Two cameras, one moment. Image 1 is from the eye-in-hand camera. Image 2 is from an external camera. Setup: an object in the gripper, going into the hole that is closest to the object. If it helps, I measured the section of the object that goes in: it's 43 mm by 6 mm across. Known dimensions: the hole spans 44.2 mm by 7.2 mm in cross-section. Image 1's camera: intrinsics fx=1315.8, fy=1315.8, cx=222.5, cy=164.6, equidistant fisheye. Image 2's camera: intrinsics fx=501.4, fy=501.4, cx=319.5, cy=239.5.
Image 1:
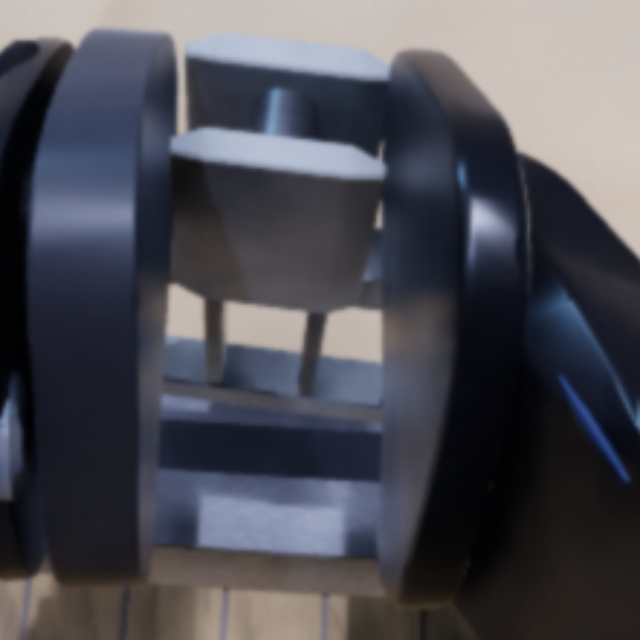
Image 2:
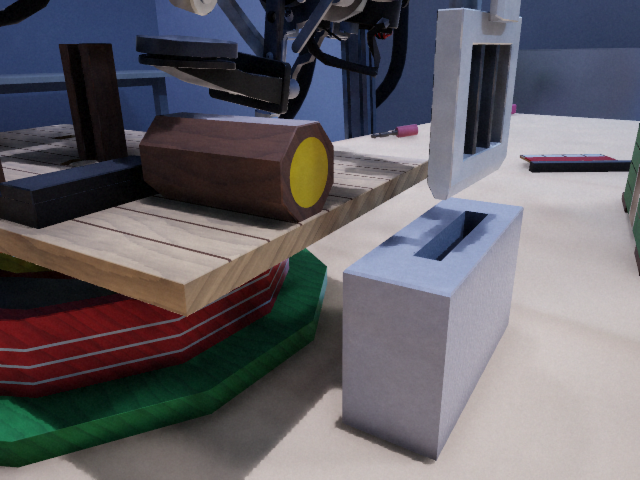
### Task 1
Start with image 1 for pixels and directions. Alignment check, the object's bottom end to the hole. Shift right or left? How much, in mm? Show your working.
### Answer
Leading end at (258, 396), hole at (269, 451)
Gap along the axis ≈ 14.1 mm
Pushed straight in, it lands at (256, 434)
Its miss has a component of 14.7 px left
Scale that way ≈ 7.38 px/mm
Offset = 14.7 / 7.38 = 2.0 mm
Final answer: Right, 2.0 mm
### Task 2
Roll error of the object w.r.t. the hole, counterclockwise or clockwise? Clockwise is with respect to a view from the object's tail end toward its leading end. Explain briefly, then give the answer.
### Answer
Across its leading end, its midline runs from (98, 374) to (420, 416)
Matched to the hole, that would run from (96, 384) to (420, 406)
So it's rolled about 4° clockwise
Final answer: Clockwise
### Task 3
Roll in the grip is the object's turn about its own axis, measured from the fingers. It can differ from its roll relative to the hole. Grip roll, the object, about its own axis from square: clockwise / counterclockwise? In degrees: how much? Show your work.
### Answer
Across its leading end, its midline runs from (98, 374) to (420, 416)
Square in the fingers, that would run from (96, 387) to (420, 403)
So it's rolled about 5° clockwise
Final answer: Clockwise, 5°
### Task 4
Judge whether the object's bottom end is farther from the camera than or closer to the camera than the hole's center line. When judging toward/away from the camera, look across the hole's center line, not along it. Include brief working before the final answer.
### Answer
Image 1: leading end at (258, 396), hole at (269, 451)
Image 2: leading end at (469, 182), hole at (454, 232)
Let g be the gap along the axis, d the offset away from image 1's camera, and s the offset to the right in image 1
s ≈ -2.0 mm
In image 1 it looks 6.7 mm out along the axis: 0.33 g + 0.94 d + 0.02 s = 6.7
In image 2 it looks 13.7 mm out along the axis: 0.95 g - 0.1 d - 0.31 s = 13.7
Solving: g = 14.0 mm, d = 2.3 mm
Final answer: Farther
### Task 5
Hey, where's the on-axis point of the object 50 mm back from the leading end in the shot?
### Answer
(275, 198)
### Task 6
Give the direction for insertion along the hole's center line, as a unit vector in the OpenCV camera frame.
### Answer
[0.00, 0.52, 0.85]
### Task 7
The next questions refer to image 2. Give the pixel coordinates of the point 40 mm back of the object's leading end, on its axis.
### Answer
(484, 22)
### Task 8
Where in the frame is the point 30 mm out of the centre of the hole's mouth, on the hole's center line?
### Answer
(464, 123)
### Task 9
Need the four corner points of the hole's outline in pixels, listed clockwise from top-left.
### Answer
(412, 255), (465, 210), (488, 213), (440, 261)
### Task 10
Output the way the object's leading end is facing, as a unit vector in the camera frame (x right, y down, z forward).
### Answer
[0.02, 0.94, 0.35]
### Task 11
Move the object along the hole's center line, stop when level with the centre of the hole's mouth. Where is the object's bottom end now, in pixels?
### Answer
(465, 231)
